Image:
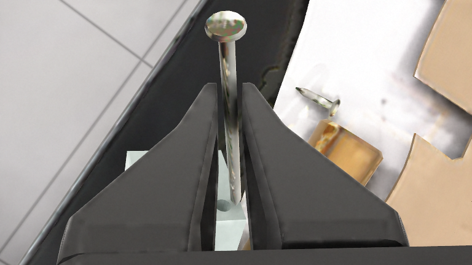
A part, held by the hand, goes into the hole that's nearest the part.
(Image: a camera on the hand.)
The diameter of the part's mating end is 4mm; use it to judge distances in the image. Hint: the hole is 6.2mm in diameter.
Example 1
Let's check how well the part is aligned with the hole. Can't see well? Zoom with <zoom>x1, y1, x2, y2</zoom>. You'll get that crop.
<zoom>200, 120, 300, 220</zoom>
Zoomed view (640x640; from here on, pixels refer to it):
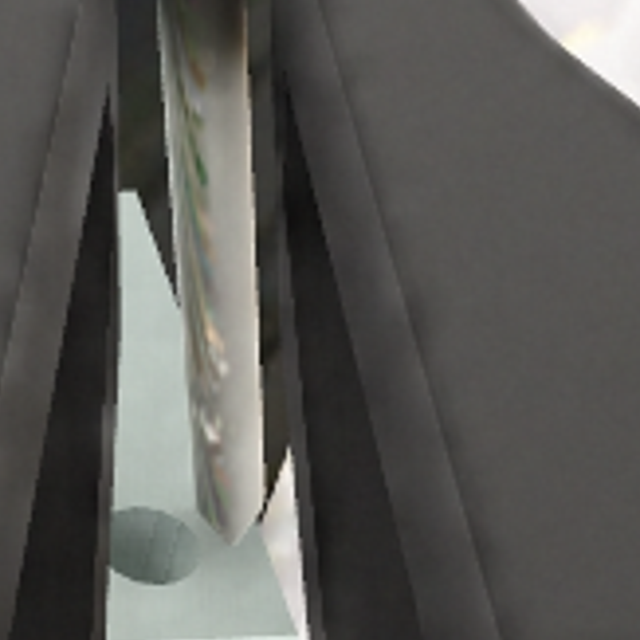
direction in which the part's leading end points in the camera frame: [0.03, 0.60, 0.80]
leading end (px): (231, 540)
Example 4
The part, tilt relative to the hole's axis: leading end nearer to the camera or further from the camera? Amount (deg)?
further, 19°
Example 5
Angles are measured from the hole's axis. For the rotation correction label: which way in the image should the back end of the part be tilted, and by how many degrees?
Right, 10°
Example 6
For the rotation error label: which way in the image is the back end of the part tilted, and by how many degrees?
Left, 10°
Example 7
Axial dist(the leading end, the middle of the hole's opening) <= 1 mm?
yes
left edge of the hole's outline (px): (96, 530)
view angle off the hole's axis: 46°
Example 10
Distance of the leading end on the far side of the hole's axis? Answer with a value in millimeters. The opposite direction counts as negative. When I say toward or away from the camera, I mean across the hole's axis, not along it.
1.7
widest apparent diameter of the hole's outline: 108 px
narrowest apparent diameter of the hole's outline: 74 px
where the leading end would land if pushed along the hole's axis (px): (229, 547)
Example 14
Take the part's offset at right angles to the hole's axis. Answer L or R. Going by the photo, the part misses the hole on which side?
R
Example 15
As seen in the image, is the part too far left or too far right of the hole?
Too far right
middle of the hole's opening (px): (148, 545)
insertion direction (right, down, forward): [-0.21, 0.78, 0.59]
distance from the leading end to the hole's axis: 4.8 mm
